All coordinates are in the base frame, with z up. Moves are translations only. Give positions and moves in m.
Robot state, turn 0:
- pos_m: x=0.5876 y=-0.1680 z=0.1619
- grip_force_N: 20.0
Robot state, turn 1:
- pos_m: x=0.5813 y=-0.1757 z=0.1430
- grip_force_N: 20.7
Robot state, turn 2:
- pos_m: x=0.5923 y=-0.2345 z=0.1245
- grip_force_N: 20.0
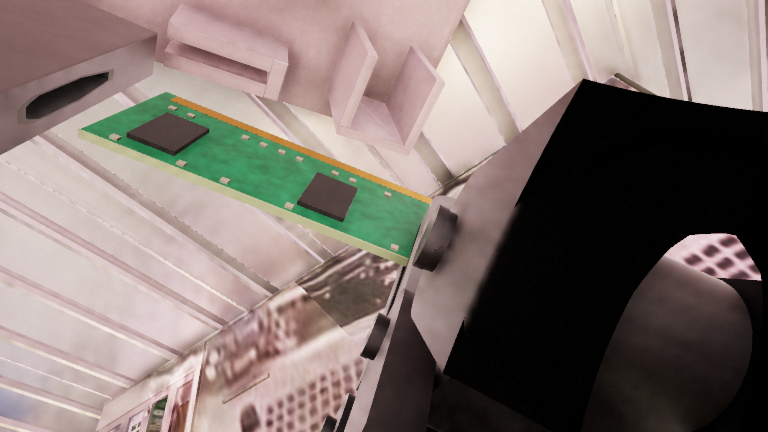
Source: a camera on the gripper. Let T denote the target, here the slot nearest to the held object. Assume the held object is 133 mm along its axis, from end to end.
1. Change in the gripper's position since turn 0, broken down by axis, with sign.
x=0.0047 y=-0.0665 z=-0.0374

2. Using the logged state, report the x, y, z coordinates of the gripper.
x=0.5923 y=-0.2345 z=0.1245
